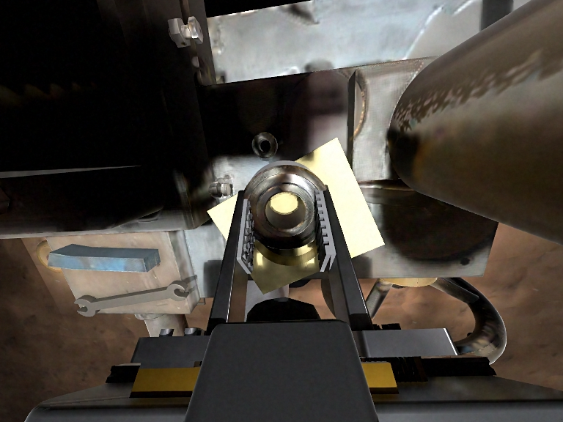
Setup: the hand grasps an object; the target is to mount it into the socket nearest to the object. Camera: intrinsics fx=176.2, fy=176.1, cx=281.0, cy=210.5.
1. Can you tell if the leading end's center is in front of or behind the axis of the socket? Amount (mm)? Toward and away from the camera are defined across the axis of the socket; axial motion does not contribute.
In front, 24.7 mm
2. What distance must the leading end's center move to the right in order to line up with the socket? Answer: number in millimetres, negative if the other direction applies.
+6.0
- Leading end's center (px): (284, 199)
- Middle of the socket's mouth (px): (288, 232)
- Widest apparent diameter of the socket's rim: 76 px
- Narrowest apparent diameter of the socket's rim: 69 px
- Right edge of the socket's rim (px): (326, 238)
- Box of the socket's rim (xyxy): [251, 196, 326, 265]
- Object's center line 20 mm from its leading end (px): (285, 210)
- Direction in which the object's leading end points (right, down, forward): [-0.01, -0.37, 0.93]
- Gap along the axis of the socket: 3.3 mm
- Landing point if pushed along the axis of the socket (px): (284, 198)
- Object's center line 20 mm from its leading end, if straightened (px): (282, 207)
